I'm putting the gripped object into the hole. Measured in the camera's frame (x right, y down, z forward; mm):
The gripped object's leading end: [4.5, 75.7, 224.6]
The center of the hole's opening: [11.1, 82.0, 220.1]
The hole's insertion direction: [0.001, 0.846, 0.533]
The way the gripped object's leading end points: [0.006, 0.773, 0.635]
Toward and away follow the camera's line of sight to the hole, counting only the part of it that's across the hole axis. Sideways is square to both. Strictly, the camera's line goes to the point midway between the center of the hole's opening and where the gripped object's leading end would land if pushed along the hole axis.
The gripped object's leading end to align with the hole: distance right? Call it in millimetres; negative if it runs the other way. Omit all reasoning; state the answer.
+7.0
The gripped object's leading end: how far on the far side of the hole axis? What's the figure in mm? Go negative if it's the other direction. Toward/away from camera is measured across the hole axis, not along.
+6.9
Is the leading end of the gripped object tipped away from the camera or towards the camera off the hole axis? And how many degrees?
Away, 7°
